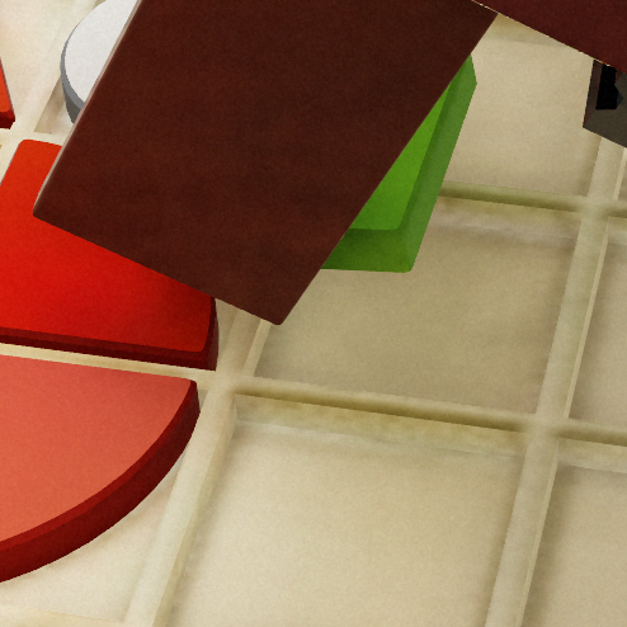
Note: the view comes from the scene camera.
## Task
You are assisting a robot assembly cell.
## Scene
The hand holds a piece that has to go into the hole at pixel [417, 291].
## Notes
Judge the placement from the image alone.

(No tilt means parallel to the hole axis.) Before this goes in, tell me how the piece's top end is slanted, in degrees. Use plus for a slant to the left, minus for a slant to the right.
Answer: +8°

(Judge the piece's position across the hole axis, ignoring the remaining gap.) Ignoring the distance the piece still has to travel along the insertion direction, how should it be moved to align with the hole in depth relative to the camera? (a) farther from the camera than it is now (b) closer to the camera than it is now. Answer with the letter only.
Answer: b

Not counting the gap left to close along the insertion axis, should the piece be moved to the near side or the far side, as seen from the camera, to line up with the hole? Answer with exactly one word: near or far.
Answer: near

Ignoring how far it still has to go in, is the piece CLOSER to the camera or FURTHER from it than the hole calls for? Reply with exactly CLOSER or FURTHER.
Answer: FURTHER

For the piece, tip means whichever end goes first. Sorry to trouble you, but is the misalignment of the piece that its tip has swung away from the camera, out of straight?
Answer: No

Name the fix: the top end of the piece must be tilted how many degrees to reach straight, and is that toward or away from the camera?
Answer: 2 degrees toward the camera

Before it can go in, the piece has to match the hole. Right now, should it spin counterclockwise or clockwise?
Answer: counterclockwise

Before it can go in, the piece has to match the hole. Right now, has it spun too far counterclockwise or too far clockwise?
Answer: clockwise

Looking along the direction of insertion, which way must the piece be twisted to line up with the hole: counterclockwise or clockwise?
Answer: counterclockwise

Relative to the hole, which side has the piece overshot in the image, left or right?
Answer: Left

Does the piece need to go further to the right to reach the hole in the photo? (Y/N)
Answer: Y
